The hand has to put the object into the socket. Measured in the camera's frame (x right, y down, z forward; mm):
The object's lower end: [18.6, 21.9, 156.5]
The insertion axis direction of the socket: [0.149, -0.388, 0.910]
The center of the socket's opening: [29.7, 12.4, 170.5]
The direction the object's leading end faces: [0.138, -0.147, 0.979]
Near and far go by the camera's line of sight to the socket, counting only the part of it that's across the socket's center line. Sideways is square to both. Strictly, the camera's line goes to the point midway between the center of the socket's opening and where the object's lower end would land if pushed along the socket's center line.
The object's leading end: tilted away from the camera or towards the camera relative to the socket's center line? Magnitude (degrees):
Away, 14°

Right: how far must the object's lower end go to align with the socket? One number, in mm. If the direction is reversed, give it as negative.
9

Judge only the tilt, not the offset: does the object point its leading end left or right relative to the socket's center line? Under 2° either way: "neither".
neither

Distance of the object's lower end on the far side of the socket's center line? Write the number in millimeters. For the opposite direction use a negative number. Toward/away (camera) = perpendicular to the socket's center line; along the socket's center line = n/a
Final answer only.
3
